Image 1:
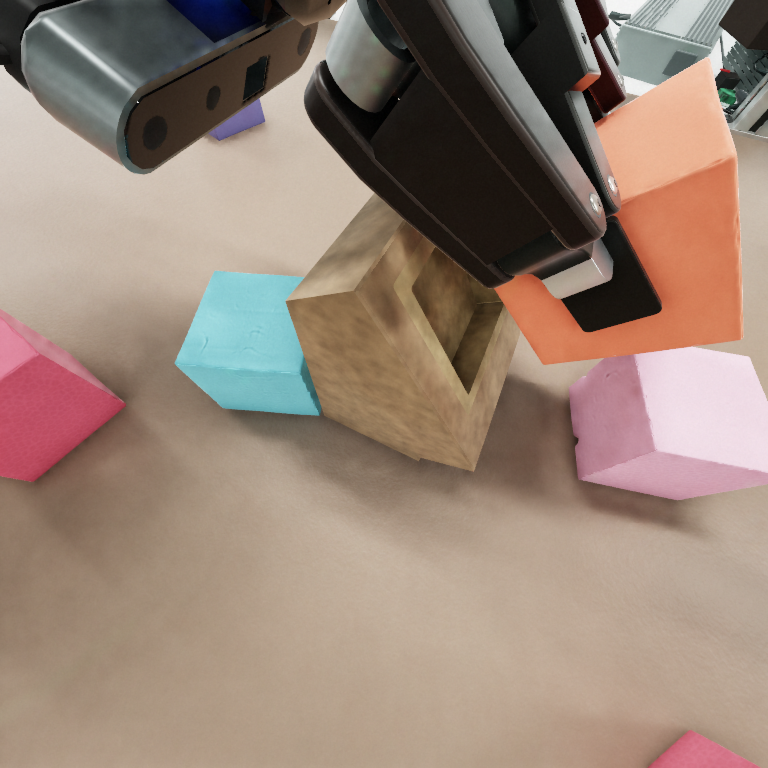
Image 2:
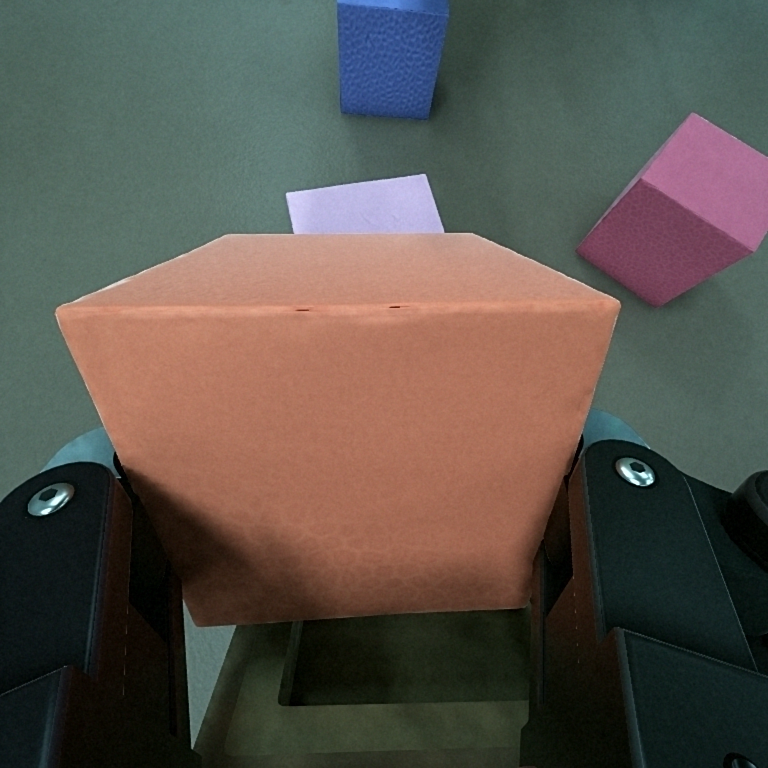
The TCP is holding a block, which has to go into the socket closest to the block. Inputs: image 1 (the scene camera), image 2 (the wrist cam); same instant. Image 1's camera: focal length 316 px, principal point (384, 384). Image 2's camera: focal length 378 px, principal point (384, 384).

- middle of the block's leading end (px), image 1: (525, 271)
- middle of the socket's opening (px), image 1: (469, 296)
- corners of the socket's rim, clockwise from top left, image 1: (472, 184), (504, 301), (467, 398), (410, 288)
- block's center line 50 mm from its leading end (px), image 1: (681, 217)
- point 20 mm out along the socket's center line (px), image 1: (516, 292)
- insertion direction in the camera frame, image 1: [-0.77, -0.08, 0.63]
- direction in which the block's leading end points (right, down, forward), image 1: [-0.68, 0.09, 0.72]
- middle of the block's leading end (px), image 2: (363, 498)
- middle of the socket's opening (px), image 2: (429, 569)
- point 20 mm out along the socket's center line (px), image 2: (435, 504)
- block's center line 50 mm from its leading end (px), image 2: (356, 309)
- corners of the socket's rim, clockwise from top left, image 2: (317, 497), (506, 499), (628, 697), (276, 706)
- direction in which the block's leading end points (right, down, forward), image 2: [0.00, 0.87, 0.49]
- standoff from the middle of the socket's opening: 19.0 mm
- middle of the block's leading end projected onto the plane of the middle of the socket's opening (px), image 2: (361, 558)
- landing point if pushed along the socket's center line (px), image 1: (483, 277)

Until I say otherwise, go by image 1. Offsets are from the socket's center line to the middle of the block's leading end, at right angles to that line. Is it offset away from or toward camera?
Away

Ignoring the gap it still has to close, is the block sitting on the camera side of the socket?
No

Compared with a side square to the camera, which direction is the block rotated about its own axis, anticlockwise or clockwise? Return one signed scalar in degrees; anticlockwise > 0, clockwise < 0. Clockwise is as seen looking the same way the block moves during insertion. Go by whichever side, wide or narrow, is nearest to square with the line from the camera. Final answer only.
32.4

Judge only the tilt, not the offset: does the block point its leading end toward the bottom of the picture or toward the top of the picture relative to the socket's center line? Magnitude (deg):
down, 11.5 degrees

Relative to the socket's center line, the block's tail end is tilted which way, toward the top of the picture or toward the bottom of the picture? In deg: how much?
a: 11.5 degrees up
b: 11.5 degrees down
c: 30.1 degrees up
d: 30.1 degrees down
a

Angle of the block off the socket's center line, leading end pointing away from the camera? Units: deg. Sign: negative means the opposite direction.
4.6

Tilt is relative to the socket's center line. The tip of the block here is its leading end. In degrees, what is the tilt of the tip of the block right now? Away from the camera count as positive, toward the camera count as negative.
+4.6°
